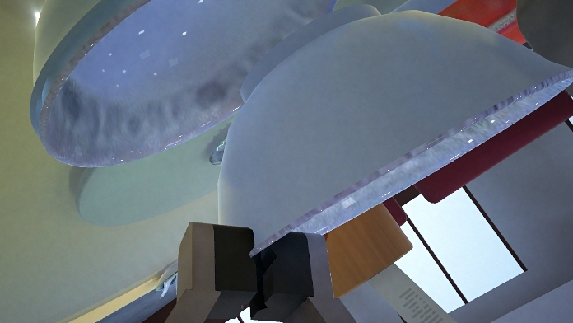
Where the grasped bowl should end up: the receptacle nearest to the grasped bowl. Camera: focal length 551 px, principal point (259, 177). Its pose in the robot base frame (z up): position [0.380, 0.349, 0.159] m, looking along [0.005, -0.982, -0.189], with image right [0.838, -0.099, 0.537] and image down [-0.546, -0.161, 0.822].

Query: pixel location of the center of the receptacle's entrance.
(202, 73)
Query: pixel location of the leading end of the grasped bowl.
(309, 57)
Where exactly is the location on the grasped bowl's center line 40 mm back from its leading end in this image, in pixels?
(375, 166)
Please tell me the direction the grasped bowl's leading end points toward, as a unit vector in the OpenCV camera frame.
[-0.48, -0.86, 0.18]
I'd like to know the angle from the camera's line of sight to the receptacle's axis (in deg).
67°
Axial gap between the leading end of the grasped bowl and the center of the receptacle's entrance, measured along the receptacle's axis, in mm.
20.9 mm
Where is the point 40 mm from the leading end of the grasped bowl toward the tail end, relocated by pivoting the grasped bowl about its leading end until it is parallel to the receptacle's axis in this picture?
(383, 161)
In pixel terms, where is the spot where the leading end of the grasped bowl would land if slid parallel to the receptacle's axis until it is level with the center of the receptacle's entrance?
(273, 6)
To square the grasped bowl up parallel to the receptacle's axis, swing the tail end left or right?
Right
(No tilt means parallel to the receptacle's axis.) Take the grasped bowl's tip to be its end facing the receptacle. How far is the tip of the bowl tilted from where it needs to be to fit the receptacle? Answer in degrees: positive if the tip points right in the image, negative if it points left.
+4°
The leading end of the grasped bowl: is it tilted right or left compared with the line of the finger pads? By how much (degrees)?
Left, 30°
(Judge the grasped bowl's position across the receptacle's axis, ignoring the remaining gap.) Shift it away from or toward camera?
Away
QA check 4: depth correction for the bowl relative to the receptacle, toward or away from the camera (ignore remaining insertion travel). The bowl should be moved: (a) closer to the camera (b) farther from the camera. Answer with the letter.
b
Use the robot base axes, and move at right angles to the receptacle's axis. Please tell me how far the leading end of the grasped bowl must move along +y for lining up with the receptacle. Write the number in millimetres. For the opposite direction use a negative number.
-14.4
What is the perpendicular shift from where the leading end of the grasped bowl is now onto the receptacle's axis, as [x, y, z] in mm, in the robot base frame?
[-30.4, -14.4, 0.0]
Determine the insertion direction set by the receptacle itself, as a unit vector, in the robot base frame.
[0.00, 0.00, -1.00]
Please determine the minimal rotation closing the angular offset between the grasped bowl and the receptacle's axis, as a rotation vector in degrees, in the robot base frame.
[0, 4, 0]
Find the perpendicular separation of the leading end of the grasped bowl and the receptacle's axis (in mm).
33.6 mm
